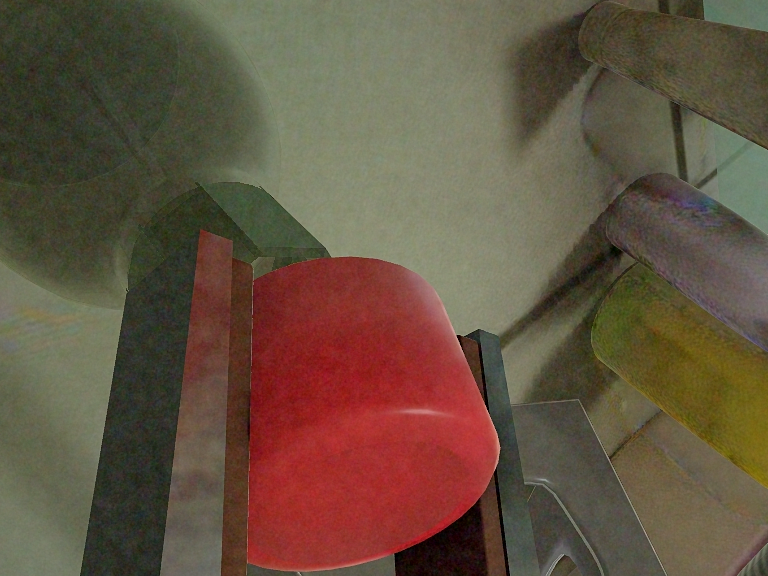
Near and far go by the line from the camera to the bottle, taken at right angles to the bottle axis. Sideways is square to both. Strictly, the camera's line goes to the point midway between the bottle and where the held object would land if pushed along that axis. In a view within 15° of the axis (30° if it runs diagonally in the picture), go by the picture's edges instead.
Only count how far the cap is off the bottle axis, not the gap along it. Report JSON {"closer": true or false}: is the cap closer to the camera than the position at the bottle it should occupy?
{"closer": true}
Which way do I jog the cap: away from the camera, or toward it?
away
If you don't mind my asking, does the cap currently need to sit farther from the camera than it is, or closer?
farther
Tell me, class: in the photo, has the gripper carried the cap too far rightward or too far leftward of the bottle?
It has carried it too far rightward.
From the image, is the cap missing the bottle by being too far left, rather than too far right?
No
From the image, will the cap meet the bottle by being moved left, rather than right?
Yes
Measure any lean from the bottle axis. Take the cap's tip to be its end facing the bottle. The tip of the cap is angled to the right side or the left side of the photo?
It is angled to the right side.
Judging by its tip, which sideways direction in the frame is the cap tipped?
Right
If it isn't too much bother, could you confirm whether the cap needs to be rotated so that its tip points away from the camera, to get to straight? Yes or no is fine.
Yes
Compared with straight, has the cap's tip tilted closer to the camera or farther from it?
Closer to the camera.
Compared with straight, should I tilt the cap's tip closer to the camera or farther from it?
Farther from the camera.
